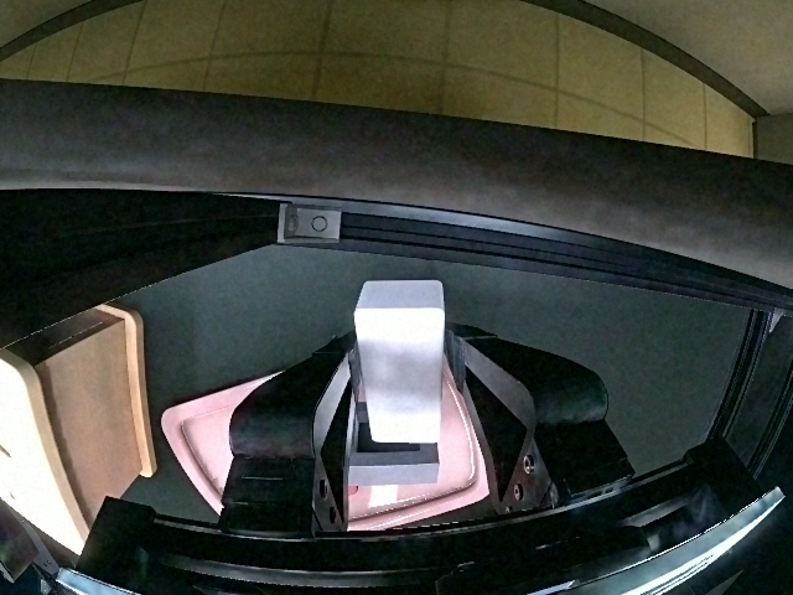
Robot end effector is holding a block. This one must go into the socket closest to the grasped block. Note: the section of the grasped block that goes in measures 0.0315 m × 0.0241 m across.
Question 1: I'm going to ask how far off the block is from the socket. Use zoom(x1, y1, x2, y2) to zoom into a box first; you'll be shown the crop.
zoom(270, 210, 530, 470)
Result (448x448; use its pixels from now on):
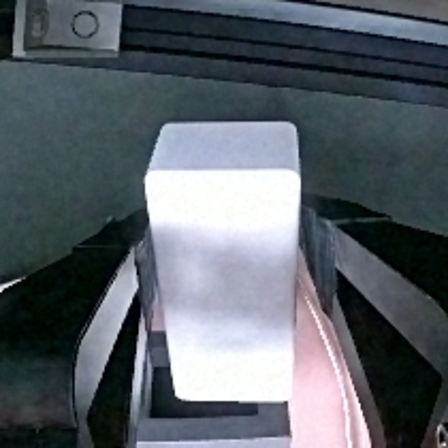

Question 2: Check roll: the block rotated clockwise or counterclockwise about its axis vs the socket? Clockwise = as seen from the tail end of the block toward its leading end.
Clockwise

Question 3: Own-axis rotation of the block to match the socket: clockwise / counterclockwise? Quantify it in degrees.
Counterclockwise, 5 degrees

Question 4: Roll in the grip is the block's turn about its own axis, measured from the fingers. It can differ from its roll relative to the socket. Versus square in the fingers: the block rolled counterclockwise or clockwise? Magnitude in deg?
Clockwise, 8 degrees

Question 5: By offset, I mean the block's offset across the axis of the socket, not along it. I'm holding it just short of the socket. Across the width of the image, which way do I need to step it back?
To the left.

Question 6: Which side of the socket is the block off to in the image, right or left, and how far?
Right, 9.8 mm

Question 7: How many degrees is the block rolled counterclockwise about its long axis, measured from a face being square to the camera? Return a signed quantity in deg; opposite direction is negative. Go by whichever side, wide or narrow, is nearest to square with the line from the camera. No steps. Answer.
-5

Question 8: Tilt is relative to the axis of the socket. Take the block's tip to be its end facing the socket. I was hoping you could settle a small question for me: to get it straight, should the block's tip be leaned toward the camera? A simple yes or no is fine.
No
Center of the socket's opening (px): [201, 380]
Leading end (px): [235, 370]
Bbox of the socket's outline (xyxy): [144, 343, 260, 418]
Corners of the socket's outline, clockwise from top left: [148, 347], [254, 343], [260, 415], [144, 418]
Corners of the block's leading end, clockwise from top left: [185, 338], [289, 339], [290, 403], [176, 401]
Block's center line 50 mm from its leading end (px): [229, 229]
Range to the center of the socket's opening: 18.0 cm
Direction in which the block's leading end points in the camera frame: [0.05, 0.87, 0.49]
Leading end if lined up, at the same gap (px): [200, 372]
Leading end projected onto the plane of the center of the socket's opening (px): [235, 378]
